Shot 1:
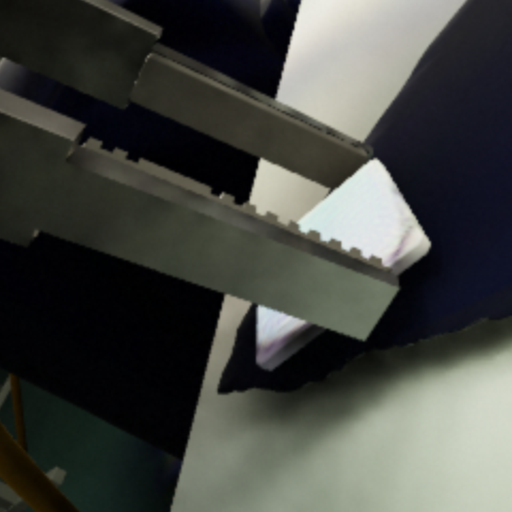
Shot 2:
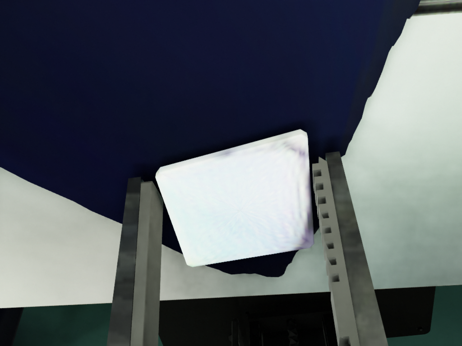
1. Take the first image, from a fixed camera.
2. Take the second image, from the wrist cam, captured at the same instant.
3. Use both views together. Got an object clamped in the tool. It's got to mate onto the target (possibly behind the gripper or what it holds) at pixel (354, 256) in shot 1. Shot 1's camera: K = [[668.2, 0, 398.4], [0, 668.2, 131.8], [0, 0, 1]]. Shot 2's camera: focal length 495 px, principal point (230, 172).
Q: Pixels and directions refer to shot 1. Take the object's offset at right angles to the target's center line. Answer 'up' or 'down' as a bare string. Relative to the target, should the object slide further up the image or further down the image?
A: up

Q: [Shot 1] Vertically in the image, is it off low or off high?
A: Low

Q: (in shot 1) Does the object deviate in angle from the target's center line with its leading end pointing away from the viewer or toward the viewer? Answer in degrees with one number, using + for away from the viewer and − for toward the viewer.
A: 0.2

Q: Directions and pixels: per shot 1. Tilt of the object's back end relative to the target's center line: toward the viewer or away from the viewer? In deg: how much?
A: 0.2° toward
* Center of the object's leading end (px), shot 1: (337, 255)
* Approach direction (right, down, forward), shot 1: [0.63, 0.67, 0.39]
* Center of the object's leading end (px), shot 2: (240, 201)
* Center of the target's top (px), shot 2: (237, 189)
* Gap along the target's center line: 3.0 mm
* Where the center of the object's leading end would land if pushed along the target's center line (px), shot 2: (240, 194)
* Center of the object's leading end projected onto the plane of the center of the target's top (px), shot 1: (347, 264)

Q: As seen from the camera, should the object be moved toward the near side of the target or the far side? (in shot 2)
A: near

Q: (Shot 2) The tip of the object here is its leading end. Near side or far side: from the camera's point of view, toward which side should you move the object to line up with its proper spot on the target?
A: Near side
